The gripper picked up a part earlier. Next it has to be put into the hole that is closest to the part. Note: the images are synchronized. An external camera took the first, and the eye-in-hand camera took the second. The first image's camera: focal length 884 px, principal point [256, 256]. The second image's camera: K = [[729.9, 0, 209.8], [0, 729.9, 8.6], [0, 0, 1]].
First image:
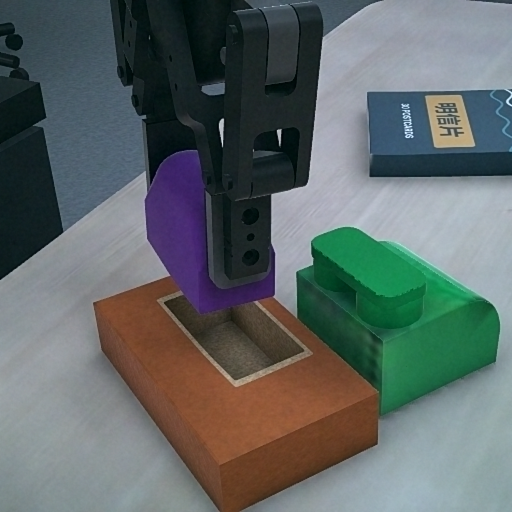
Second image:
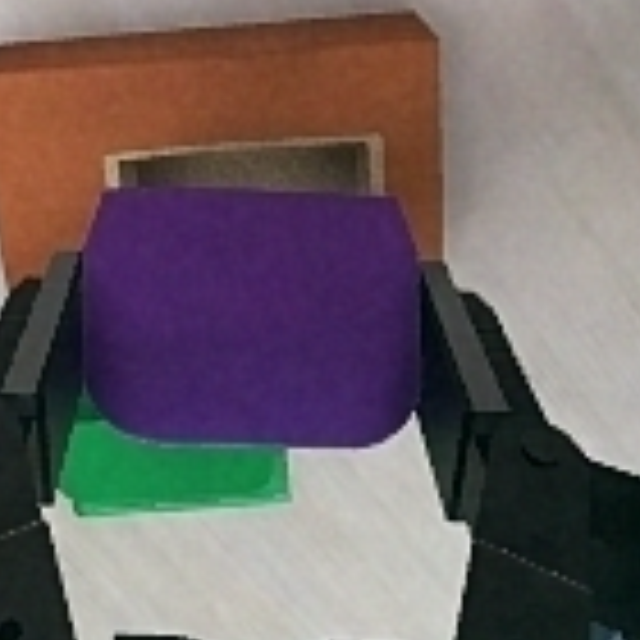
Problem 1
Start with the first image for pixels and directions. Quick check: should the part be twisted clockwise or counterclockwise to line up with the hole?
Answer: counterclockwise
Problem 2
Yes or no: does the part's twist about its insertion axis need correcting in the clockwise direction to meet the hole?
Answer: No
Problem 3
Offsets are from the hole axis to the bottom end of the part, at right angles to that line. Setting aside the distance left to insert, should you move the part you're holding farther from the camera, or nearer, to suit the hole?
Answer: Farther
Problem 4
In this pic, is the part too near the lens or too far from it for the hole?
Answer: Too near
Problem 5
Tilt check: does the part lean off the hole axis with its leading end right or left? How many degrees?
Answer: left, 4 degrees
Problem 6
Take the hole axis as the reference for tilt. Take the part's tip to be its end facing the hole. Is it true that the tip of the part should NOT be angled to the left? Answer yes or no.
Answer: yes
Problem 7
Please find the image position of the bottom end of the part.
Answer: [206, 267]
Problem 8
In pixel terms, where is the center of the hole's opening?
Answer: [230, 325]
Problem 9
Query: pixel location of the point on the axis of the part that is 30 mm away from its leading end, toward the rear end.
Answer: [205, 200]
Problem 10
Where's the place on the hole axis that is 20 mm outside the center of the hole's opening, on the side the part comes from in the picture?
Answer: [227, 286]
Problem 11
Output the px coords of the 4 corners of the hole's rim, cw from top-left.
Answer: [161, 302], [227, 278], [306, 351], [233, 381]
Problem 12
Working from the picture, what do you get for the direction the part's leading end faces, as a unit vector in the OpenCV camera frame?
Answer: [-0.01, 0.86, 0.51]
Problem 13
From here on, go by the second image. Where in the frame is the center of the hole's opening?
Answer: [247, 207]
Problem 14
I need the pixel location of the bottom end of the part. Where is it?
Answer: [248, 249]
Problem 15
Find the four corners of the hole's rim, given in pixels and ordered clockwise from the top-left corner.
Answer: [116, 157], [369, 139], [374, 255], [131, 270]
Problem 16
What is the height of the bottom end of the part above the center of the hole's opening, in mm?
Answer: 32 mm
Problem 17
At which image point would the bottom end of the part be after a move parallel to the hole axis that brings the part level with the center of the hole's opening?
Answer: [245, 179]
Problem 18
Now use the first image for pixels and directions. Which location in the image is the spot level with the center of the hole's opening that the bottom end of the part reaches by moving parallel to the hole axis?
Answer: [213, 331]
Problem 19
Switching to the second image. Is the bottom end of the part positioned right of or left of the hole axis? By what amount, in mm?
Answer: 0 mm
